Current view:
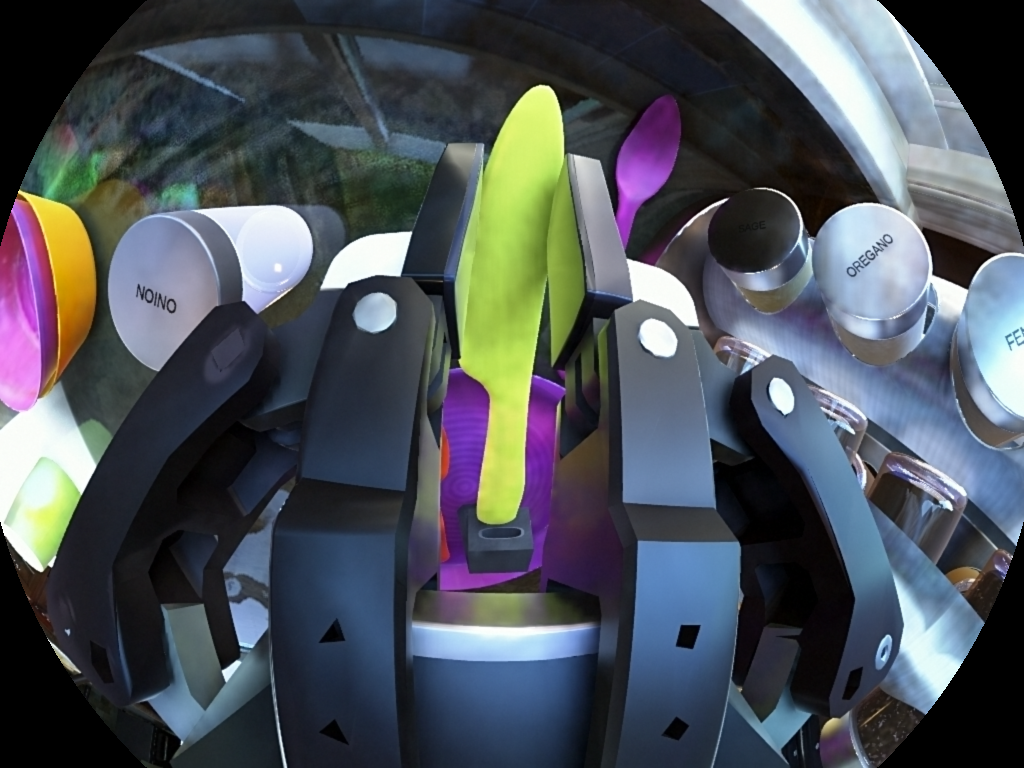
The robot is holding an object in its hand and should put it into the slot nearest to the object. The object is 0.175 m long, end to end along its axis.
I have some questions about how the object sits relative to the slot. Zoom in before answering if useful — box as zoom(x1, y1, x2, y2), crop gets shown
zoom(420, 420, 580, 580)
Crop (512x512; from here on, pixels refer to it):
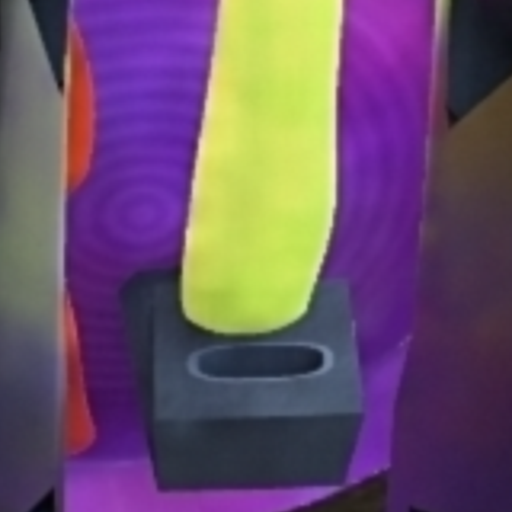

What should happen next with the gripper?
Swing the object's rear end 5° away from the viewer, pivoting on its leading end. Move the object 3.1 mm to the right. Then push it straight in.
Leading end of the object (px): [244, 327]
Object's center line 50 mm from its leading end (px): [262, 157]
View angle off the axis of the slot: 28°
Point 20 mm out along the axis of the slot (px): [267, 300]
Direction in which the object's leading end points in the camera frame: [-0.08, 0.72, 0.69]
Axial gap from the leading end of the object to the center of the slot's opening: 10.2 mm
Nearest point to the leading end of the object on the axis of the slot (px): [264, 331]
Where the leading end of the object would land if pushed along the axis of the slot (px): [242, 357]
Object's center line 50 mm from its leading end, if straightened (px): [261, 128]
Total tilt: 5°
